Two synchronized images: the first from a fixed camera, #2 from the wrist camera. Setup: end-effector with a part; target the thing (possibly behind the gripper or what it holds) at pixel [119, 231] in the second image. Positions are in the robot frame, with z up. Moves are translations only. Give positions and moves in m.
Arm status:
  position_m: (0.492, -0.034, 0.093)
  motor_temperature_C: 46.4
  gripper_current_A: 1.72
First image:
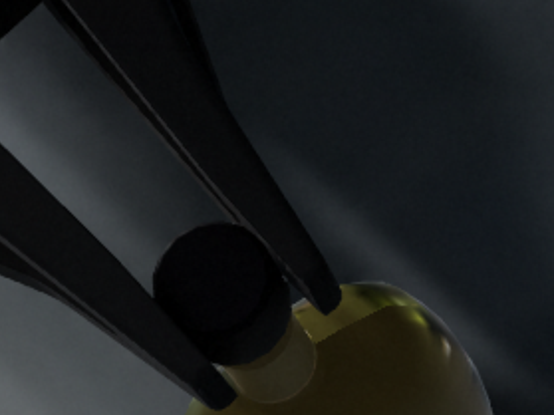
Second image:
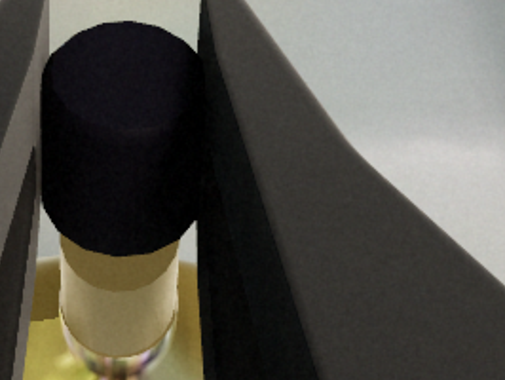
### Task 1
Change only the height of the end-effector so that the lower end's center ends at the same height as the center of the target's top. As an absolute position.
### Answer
(0.492, -0.034, 0.086)
